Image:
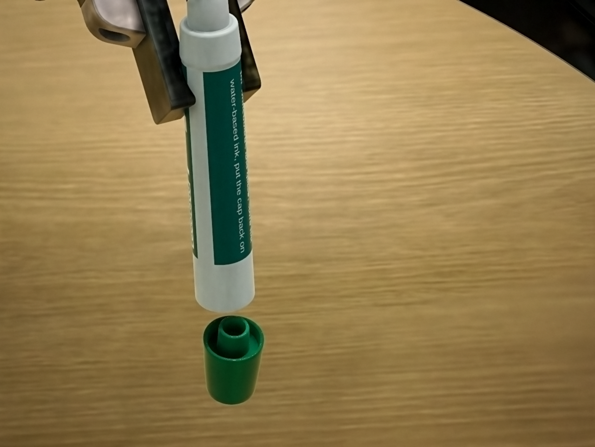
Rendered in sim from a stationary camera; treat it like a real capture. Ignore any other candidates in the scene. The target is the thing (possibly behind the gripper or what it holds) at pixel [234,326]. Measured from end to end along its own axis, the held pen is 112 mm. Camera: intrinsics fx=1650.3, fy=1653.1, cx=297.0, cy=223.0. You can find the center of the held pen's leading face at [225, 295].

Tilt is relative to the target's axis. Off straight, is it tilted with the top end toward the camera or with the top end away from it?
Top away
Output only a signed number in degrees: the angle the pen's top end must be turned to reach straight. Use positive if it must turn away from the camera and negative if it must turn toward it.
-11
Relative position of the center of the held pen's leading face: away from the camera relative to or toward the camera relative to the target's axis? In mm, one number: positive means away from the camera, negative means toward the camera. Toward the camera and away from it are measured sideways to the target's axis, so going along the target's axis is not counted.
9
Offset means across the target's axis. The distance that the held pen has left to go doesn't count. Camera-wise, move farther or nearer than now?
Nearer
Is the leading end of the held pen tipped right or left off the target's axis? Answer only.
Right
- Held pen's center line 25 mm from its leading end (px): [221, 227]
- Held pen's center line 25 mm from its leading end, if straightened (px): [227, 238]
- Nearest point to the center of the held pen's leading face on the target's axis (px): [234, 317]
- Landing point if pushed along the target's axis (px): [224, 304]
